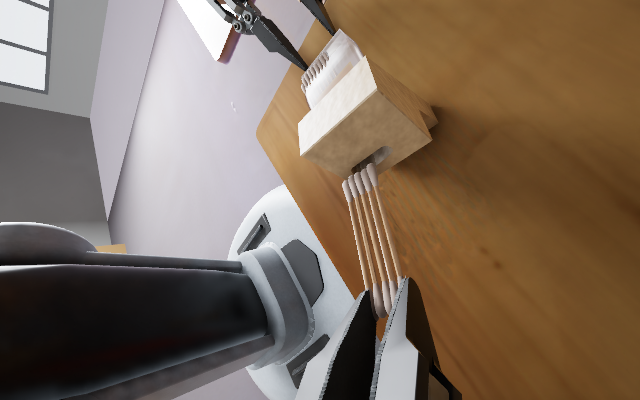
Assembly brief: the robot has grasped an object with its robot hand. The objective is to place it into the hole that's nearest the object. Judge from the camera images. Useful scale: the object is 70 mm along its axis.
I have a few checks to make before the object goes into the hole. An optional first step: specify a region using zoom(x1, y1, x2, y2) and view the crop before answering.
zoom(270, 120, 490, 340)
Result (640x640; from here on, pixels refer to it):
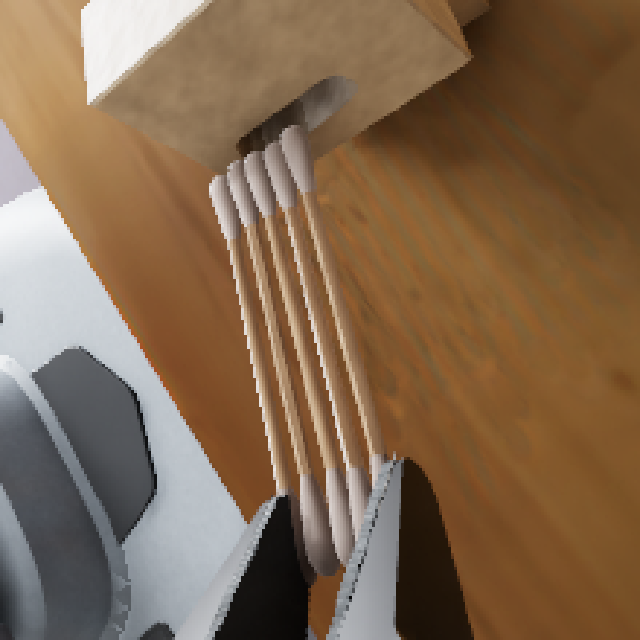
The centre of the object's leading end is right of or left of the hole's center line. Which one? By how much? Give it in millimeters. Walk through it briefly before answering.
Leading end at (256, 150), hole at (296, 120)
Gap along the axis ≈ 4.3 mm
Pushed straight in, it lands at (252, 131)
Its miss has a component of 45.1 px left
Scale that way ≈ 5.69 px/mm
Offset = 45.1 / 5.69 = 7.9 mm
Answer: 7.9 mm left
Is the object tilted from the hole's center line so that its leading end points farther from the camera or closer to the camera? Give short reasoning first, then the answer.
If it were straight, the object would be seen about 52° from end-on
It's seen about 57° from end-on
Its back end leans 57 - 52 = 5° farther from the camera, so its leading end points closer to the camera
Answer: Closer
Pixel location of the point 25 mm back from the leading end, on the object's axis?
(286, 276)
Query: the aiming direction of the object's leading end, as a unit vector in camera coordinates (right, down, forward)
[-0.12, -0.87, 0.48]
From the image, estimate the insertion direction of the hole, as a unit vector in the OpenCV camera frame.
[-0.10, -0.83, 0.55]
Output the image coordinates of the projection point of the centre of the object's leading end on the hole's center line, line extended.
(301, 139)
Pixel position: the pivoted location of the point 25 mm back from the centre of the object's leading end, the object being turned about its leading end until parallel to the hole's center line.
(284, 271)
